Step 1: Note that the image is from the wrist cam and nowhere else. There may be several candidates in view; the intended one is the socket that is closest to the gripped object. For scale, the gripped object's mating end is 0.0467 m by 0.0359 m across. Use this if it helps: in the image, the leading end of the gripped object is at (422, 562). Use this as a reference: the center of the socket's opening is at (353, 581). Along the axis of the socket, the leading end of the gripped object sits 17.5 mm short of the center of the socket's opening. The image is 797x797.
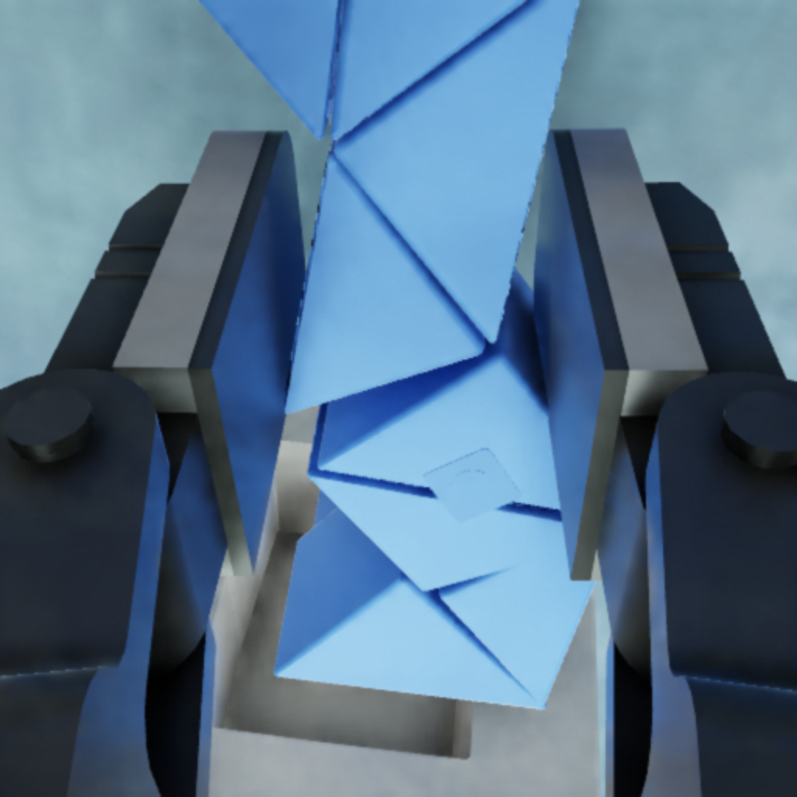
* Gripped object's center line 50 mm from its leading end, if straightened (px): (463, 318)
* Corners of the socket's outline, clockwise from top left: (258, 437), (487, 465), (470, 760), (188, 725)
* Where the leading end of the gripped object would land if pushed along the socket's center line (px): (413, 616)
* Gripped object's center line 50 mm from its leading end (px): (478, 243)
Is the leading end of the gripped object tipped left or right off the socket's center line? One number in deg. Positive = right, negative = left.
-2
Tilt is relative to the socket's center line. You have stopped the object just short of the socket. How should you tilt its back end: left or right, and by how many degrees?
Left, 2°
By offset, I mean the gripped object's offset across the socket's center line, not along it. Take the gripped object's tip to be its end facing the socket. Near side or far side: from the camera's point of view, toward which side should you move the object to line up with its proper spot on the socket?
Far side
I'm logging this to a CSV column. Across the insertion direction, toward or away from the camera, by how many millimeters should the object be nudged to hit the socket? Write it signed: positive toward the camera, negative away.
-5
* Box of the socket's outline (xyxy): [188, 437, 487, 760]
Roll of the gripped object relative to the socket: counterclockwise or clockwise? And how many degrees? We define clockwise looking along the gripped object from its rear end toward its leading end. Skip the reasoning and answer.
Counterclockwise, 2 degrees
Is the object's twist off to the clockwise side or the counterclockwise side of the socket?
counterclockwise
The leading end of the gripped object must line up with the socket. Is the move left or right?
Left
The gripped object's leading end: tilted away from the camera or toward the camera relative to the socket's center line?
Toward
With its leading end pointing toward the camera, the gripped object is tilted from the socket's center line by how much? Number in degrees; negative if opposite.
15
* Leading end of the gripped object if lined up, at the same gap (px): (355, 524)
